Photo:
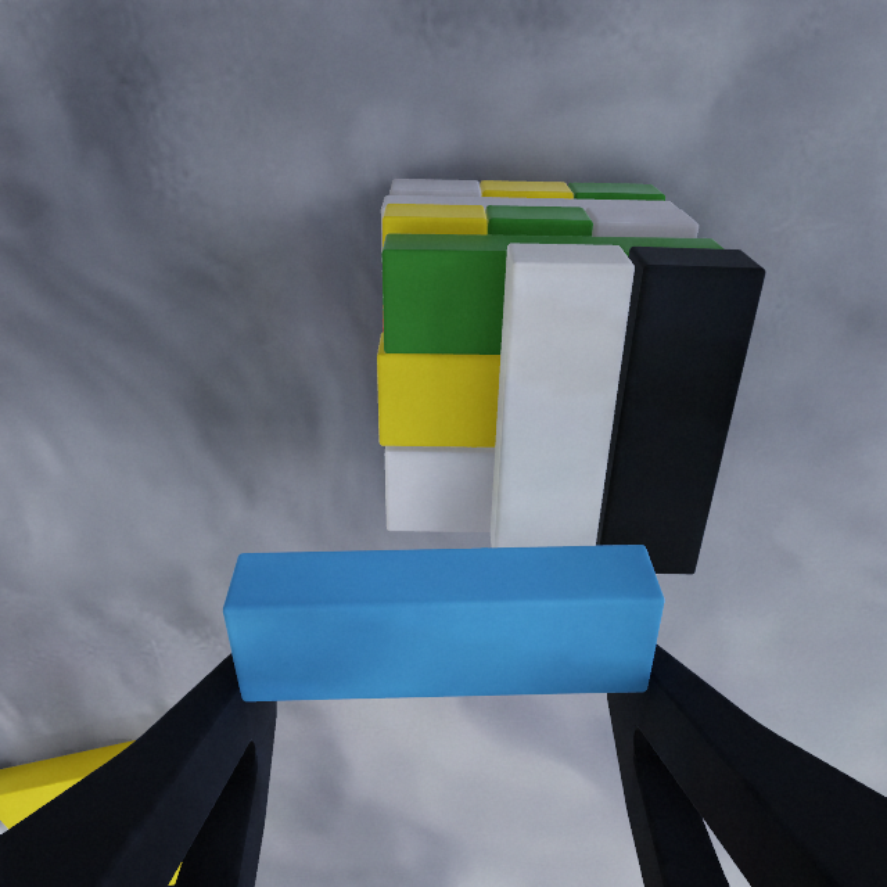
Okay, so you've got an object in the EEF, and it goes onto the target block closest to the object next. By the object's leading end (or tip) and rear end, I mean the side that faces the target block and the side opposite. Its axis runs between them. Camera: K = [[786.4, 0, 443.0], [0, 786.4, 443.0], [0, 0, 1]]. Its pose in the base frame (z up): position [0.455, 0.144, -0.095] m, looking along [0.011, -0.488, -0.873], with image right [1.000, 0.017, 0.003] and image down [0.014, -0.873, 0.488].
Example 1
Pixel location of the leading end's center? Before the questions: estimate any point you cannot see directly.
(443, 594)
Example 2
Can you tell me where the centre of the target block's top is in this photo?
(437, 403)
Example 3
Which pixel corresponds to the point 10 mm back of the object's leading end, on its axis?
(445, 653)
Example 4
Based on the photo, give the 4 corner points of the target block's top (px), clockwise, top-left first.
(374, 353), (501, 354), (496, 449), (377, 449)
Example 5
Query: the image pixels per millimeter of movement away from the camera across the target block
5.7
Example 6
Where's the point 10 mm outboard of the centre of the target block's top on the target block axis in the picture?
(437, 433)
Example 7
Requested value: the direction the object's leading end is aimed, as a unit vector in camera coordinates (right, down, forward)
[-0.02, -0.55, 0.84]
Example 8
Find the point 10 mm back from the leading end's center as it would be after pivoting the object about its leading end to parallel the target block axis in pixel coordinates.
(443, 648)
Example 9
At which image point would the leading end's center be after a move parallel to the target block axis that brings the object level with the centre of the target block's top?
(442, 469)
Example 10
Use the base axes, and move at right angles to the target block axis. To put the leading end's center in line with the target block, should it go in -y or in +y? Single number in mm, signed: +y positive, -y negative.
12.3
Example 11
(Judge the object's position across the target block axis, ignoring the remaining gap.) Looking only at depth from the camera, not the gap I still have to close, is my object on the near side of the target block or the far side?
It's on the far side.
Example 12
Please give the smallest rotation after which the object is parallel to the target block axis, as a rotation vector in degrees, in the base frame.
[-4, -1, 0]
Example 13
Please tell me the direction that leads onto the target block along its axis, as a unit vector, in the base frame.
[0.00, 0.00, -1.00]
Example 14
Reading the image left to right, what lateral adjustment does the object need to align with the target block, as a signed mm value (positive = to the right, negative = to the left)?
-0.8 mm
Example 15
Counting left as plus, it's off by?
-0.8 mm
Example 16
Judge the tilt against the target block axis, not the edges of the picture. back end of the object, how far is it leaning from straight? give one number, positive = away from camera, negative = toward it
+4°
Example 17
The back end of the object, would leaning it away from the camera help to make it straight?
No
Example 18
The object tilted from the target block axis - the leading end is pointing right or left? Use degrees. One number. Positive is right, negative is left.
-1
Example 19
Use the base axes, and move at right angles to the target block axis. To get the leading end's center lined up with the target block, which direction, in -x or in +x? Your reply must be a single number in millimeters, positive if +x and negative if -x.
-1.0
